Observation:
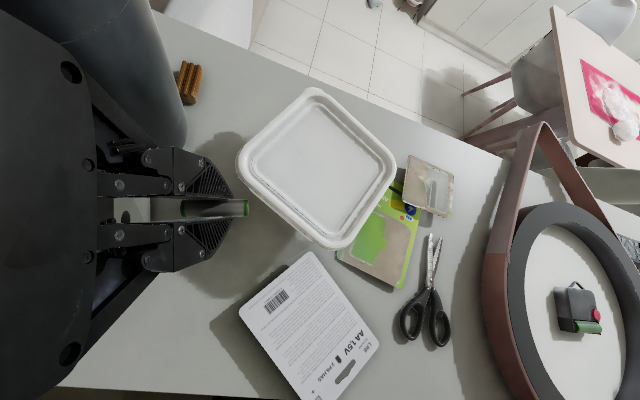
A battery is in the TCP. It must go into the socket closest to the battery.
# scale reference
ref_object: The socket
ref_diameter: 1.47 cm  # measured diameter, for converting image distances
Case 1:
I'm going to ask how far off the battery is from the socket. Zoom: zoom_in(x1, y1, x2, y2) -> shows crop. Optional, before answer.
zoom_in(110, 120, 270, 280)
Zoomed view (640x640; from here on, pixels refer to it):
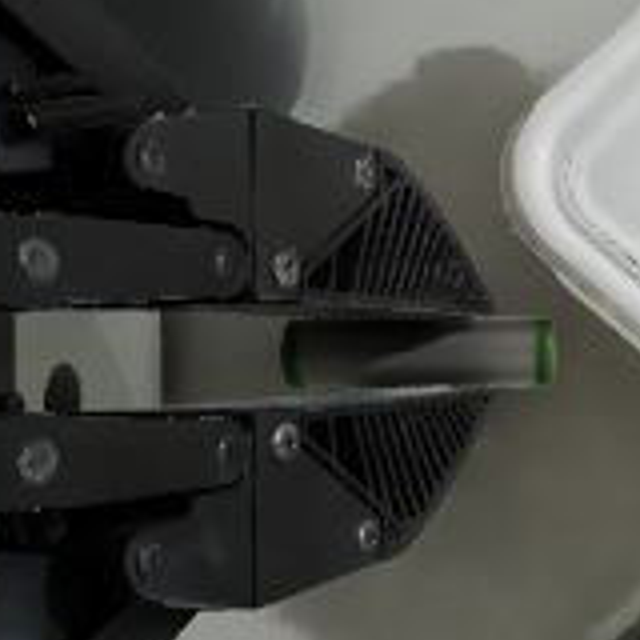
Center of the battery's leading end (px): (283, 353)
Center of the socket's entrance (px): (63, 405)
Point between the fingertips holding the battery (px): (427, 352)
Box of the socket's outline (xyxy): [43, 361, 81, 448]
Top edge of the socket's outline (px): (64, 361)
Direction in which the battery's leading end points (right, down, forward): [-0.97, 0.00, -0.26]
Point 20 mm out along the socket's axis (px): (199, 402)
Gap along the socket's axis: 30.6 mm
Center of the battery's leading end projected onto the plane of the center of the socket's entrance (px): (94, 354)
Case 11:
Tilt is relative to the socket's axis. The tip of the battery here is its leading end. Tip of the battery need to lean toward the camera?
Yes
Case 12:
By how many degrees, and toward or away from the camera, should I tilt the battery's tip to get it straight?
4.4 degrees, toward the camera.
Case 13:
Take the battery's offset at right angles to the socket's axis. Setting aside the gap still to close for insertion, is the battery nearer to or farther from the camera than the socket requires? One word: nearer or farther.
farther
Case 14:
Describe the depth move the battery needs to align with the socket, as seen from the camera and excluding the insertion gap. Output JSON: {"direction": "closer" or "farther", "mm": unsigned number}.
{"direction": "closer", "mm": 12.2}
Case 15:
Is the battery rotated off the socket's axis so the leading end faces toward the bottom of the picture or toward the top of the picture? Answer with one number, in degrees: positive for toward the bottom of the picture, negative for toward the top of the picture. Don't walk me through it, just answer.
0.2
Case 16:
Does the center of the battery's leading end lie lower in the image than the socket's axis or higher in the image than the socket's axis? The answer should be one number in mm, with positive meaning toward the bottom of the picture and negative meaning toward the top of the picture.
-8.9
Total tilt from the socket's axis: 4.4°
